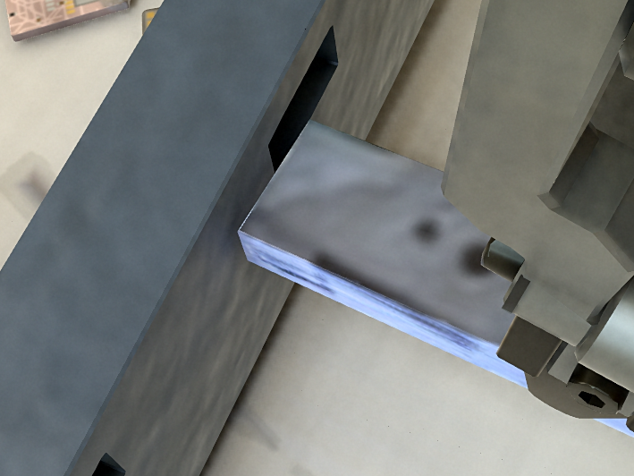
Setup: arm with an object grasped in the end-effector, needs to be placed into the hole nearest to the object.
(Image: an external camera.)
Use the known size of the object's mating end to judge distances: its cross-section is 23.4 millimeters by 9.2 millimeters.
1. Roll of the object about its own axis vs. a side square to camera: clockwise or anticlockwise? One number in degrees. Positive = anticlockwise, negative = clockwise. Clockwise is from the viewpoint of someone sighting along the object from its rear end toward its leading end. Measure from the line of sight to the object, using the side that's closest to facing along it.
-28.1
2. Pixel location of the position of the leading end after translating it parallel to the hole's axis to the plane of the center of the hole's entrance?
[264, 184]
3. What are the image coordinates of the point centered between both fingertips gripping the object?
[583, 322]
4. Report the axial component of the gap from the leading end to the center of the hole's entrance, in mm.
2.2 mm
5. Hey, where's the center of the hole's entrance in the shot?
[305, 102]
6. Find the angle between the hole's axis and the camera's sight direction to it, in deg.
71.1°
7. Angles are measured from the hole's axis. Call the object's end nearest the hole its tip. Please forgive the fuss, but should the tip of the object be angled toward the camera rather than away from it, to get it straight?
Yes
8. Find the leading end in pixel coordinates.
[277, 188]
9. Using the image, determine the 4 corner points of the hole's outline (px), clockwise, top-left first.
[333, 21], [338, 64], [276, 182], [267, 144]
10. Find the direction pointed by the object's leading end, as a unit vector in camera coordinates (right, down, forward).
[-0.84, -0.39, 0.38]
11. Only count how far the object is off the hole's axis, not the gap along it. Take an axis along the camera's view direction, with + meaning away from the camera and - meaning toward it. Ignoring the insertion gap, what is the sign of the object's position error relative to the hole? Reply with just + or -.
-
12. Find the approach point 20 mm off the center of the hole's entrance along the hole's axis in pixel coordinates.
[421, 137]
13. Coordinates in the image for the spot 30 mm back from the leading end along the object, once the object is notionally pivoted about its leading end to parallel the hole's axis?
[458, 247]
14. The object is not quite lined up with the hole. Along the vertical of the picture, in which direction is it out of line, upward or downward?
Downward
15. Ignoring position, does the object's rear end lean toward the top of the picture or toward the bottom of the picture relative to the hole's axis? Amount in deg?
down, 2.9°
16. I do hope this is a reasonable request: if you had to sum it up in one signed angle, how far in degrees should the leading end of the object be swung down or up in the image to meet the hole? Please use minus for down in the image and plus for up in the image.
-2.9°
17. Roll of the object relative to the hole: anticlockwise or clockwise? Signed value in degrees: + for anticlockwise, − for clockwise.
-1.8
